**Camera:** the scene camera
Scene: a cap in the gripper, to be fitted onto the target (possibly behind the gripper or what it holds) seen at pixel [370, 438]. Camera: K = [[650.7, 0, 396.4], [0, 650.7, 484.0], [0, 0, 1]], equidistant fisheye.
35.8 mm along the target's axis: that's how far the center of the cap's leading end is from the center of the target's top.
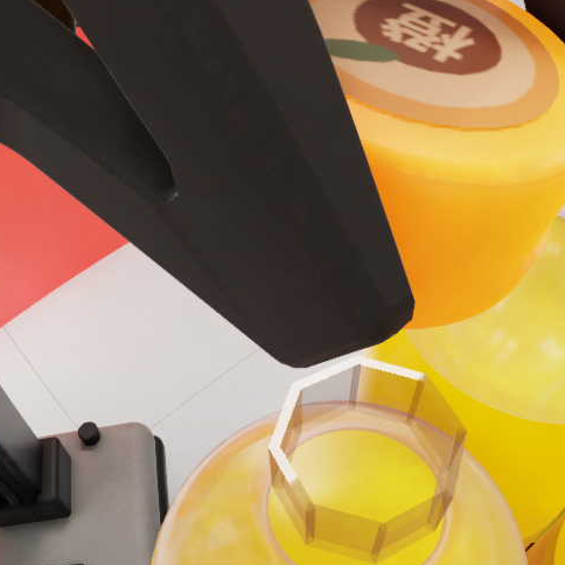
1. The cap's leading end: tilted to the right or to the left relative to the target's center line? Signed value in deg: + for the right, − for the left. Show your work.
Leading end at [375, 183]
10 mm back along its center line: [402, 100]
If it were straight, that would be at [389, 92]
The difference has a component of 14.9 px to the right
At about 12.68 px/mm, that's 14.9 / 12.68 = 1.2 mm
Its upper end leans asin(1.2 / 10) = 7° that way, so its leading end points to the left
Final answer: -7

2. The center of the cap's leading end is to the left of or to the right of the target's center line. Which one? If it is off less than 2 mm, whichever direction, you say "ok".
Left

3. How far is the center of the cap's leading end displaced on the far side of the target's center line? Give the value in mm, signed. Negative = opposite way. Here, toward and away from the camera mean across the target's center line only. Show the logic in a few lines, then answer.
Leading end at [375, 183], target at [370, 438]
Gap along the axis ≈ 35.8 mm
Pushed straight on, it lands at [347, 391]
Its miss has a component of 43.2 px further from the camera
Scale that way ≈ 6.54 px/mm
Offset = 43.2 / 6.54 = 6.6 mm
Final answer: 6.6

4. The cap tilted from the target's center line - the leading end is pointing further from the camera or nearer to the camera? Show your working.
If it were straight, the cap would be seen about 51° from end-on
It's seen about 46° from end-on
Its upper end leans 51 - 46 = 5° nearer to the camera, so its leading end points further from the camera
Final answer: Further

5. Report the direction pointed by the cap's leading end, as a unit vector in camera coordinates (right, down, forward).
[-0.24, 0.31, 0.92]
